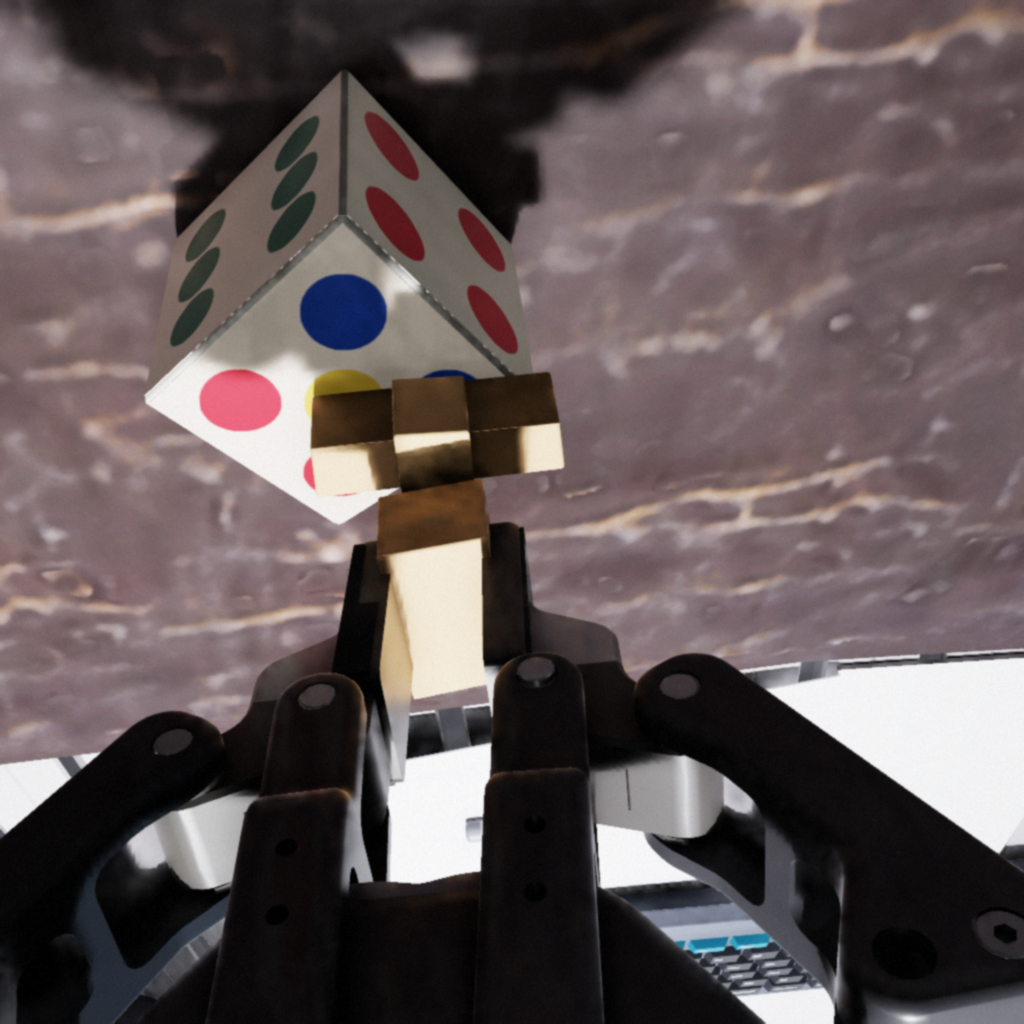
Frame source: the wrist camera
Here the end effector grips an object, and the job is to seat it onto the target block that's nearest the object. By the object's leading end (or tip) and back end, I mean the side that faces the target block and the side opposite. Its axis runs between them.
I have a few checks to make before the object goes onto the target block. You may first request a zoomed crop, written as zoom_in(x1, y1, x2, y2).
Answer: zoom_in(270, 360, 570, 660)
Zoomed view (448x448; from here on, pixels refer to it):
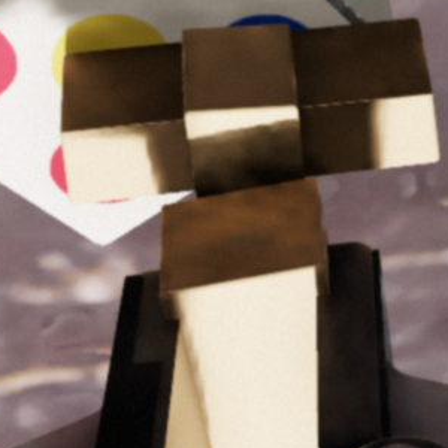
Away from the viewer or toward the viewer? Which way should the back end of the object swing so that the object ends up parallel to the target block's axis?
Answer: Away
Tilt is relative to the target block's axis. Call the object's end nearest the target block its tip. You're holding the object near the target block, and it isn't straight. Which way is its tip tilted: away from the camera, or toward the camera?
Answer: away
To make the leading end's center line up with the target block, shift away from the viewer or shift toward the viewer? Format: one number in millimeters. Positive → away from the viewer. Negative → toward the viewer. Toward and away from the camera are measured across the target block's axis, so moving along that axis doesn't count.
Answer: -4.8
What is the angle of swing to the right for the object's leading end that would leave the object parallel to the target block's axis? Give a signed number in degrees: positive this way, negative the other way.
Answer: -1
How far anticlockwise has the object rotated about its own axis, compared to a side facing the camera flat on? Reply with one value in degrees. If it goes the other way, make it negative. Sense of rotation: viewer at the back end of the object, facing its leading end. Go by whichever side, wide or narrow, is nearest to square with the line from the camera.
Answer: 7
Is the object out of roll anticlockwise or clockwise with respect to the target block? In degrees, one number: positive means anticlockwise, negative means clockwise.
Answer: 4
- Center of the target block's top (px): [256, 239]
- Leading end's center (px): [262, 302]
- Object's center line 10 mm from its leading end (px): [264, 364]
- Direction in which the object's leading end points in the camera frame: [-0.08, -0.66, 0.74]
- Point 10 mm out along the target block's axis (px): [261, 303]
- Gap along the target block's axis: 5.8 mm
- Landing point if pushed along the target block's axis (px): [259, 266]
